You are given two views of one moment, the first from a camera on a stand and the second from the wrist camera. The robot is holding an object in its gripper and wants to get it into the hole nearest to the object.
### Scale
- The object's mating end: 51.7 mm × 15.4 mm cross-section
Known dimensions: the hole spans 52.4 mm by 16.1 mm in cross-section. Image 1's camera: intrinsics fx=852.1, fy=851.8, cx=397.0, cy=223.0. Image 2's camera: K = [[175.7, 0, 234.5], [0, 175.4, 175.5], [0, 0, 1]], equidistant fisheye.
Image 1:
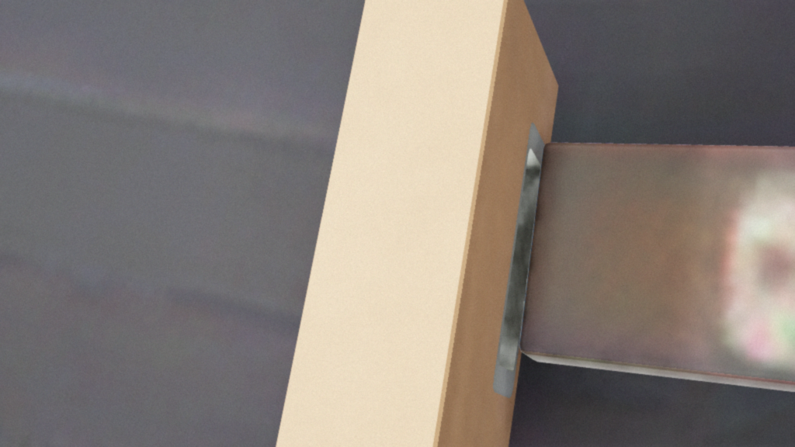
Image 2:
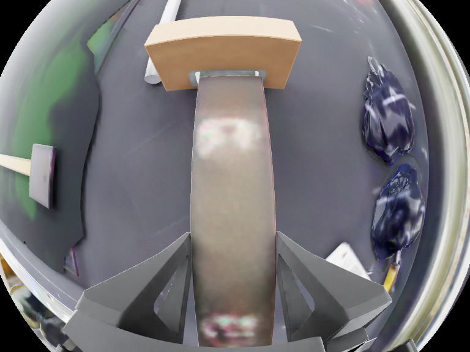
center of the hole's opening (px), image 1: [521, 259]
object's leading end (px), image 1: [535, 250]
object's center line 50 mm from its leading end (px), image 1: [760, 266]
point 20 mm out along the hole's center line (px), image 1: [606, 267]
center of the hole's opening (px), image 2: [226, 77]
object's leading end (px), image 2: [230, 80]
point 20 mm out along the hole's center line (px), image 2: [226, 94]
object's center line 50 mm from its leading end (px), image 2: [231, 131]
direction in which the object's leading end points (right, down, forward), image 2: [-0.02, -0.97, 0.23]
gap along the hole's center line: 2.6 mm
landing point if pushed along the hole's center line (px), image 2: [230, 78]
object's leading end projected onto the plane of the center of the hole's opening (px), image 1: [524, 249]
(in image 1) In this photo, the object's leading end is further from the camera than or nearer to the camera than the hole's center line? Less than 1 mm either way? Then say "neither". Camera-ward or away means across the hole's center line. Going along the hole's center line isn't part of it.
further
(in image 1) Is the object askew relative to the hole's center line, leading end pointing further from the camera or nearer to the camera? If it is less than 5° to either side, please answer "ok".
ok
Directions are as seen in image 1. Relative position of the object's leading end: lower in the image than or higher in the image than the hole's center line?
higher
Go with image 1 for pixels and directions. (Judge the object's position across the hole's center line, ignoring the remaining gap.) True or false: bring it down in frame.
True
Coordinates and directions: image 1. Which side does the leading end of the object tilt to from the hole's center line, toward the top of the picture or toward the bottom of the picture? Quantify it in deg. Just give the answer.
down, 1°
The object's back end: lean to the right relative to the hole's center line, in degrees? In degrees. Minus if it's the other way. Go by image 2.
+1
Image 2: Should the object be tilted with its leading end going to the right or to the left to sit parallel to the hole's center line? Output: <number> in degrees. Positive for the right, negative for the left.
+1
